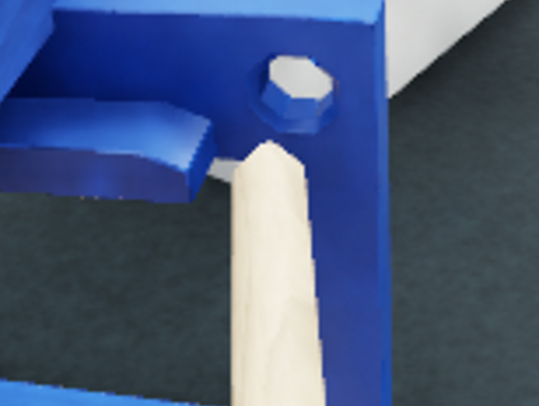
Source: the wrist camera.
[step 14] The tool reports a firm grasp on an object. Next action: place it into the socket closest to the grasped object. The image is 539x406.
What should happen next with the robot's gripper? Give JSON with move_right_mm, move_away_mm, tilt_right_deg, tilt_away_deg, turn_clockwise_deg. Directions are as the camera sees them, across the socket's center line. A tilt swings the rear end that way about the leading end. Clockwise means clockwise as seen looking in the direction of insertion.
{"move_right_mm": 0.0, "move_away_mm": -0.3, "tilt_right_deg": -12, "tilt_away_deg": 11, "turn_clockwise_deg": 0}
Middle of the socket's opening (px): (292, 93)
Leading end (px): (268, 154)
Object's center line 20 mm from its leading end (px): (272, 252)
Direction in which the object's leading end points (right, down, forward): [-0.07, -0.68, 0.73]
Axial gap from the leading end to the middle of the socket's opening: 13 mm
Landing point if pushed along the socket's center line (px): (292, 95)
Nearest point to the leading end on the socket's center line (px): (268, 152)
